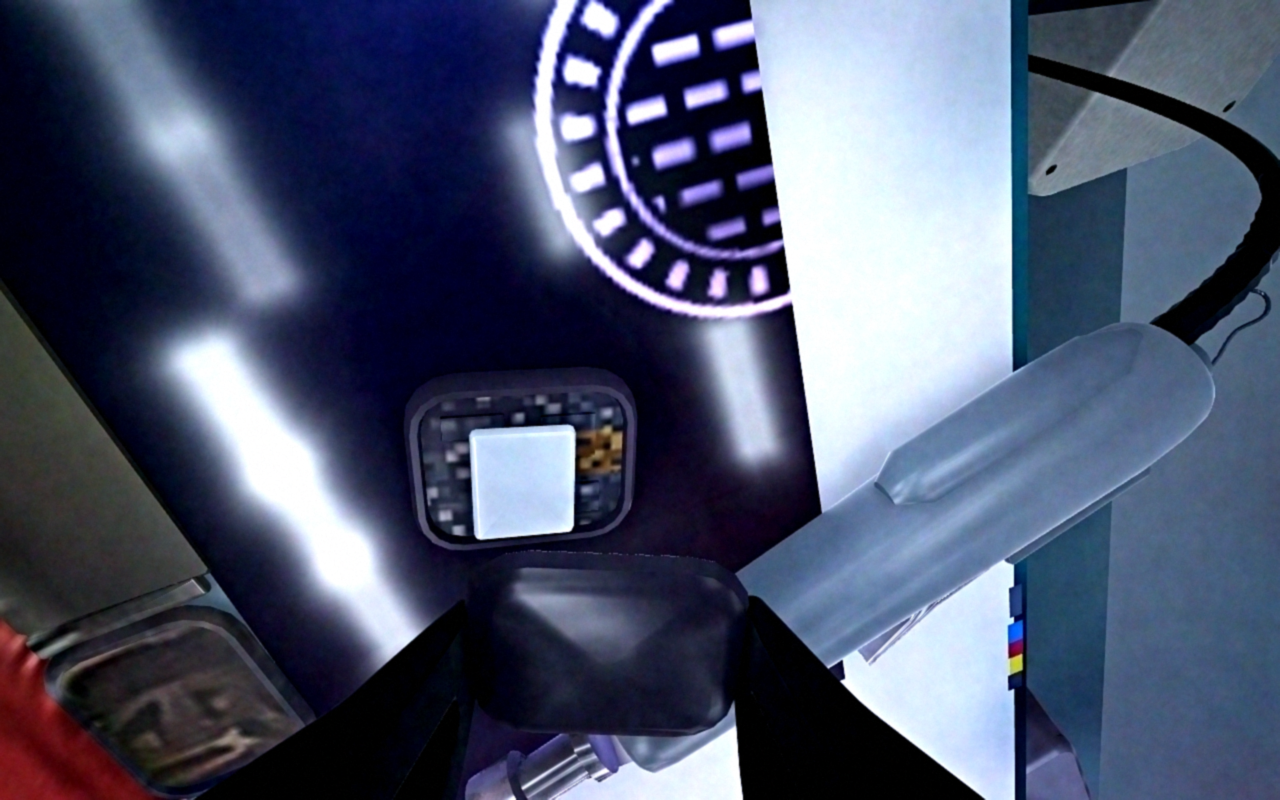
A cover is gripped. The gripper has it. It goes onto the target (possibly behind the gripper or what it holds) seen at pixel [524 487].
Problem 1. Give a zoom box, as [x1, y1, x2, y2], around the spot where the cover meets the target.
[320, 290, 780, 750]
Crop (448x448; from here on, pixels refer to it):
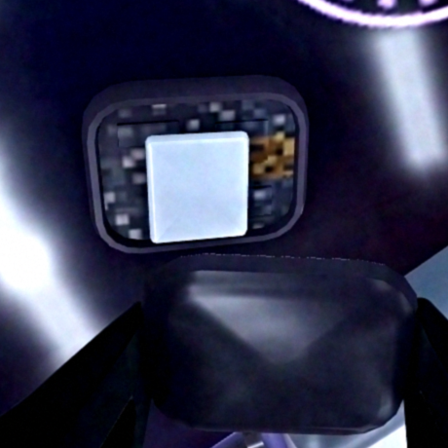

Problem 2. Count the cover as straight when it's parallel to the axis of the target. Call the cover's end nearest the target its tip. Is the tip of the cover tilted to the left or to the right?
The tip is tilted to the right.

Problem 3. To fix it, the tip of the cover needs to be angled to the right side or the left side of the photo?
It needs to be angled to the left side.

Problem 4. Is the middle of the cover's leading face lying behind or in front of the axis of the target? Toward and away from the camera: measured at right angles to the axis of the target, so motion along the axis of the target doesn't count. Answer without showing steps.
behind

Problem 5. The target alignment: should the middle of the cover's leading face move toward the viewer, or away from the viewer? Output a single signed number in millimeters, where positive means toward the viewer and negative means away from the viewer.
9.1

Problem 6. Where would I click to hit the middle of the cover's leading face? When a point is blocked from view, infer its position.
[279, 343]

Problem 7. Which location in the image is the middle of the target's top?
[199, 192]

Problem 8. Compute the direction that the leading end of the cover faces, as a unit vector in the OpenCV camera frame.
[0.00, -0.43, 0.90]

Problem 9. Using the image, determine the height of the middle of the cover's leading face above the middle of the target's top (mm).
35.4

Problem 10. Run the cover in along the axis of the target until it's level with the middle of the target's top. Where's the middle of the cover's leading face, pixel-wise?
[247, 219]

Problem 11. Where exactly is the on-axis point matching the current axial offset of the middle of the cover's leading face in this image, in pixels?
[217, 313]
